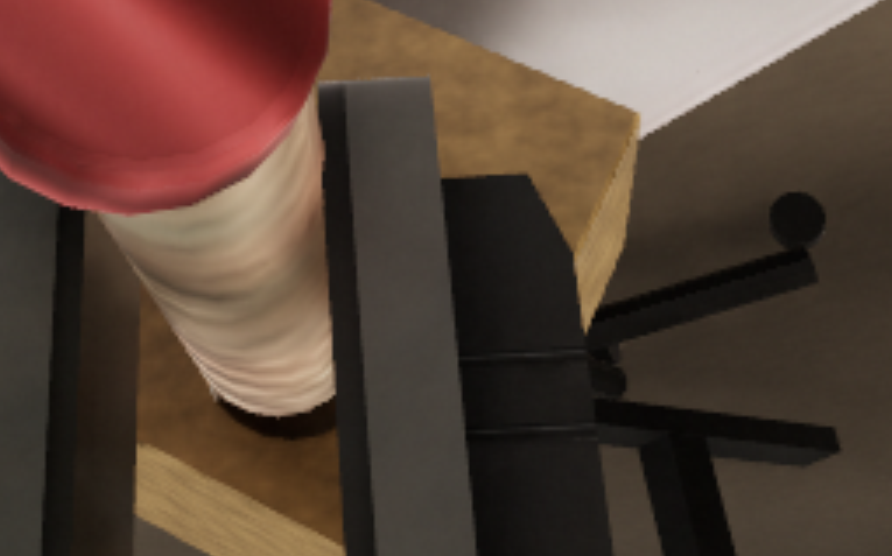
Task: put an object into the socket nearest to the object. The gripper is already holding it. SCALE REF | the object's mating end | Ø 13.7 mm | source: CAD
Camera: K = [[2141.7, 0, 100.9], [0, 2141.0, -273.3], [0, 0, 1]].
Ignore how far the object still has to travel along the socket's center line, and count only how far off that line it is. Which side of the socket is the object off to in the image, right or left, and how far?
Left, 0.7 mm
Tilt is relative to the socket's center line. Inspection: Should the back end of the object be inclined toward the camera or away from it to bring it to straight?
The back end should be inclined 8° away from the camera.
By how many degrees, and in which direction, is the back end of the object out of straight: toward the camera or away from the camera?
8°, toward the camera
